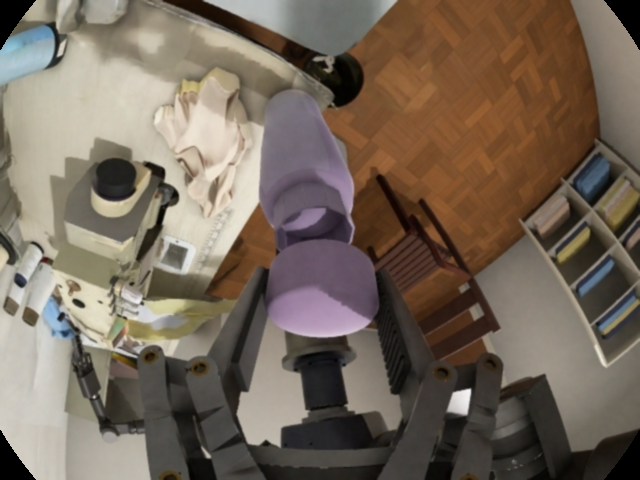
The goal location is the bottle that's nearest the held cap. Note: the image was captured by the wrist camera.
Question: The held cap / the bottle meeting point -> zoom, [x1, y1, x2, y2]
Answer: [250, 190, 420, 360]
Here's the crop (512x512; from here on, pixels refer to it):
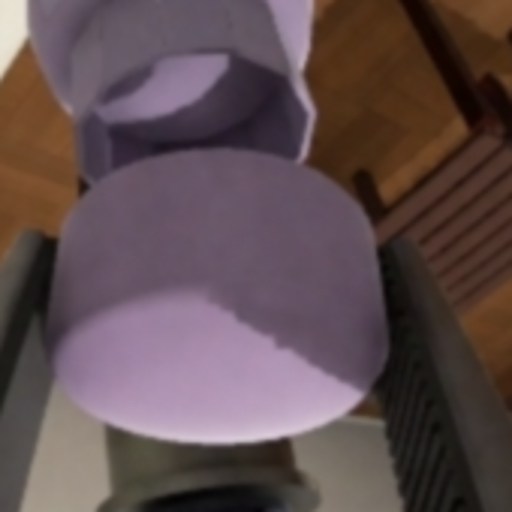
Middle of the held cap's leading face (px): [216, 251]
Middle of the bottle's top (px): [195, 143]
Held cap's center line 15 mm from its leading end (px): [216, 324]
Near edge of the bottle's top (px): [177, 48]
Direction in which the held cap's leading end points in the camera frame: [0.01, -0.73, 0.68]
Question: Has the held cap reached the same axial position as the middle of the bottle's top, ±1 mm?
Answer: No
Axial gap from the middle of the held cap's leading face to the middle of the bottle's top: 27.0 mm
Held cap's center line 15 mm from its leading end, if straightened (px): [230, 322]
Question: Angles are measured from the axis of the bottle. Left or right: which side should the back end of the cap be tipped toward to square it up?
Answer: Right
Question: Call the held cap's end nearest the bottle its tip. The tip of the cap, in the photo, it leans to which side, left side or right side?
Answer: right
